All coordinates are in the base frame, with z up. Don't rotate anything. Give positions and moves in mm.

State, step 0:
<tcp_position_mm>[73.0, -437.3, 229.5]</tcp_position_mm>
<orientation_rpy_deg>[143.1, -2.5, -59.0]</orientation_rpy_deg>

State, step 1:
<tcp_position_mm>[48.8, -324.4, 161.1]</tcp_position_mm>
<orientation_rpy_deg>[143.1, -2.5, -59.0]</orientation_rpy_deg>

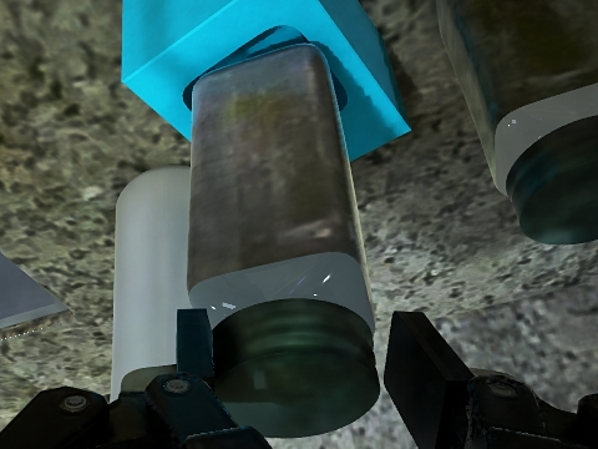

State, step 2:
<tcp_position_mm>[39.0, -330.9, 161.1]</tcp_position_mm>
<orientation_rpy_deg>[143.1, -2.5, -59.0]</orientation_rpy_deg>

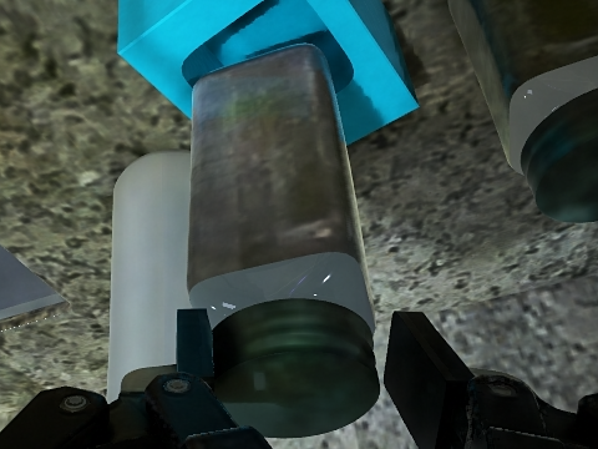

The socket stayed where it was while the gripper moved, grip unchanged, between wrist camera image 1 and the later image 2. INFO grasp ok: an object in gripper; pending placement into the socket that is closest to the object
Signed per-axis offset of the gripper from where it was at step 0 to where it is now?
[-34.0, 106.4, -68.4]
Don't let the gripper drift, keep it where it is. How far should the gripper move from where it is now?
[0.0, 0.0, 0.0]
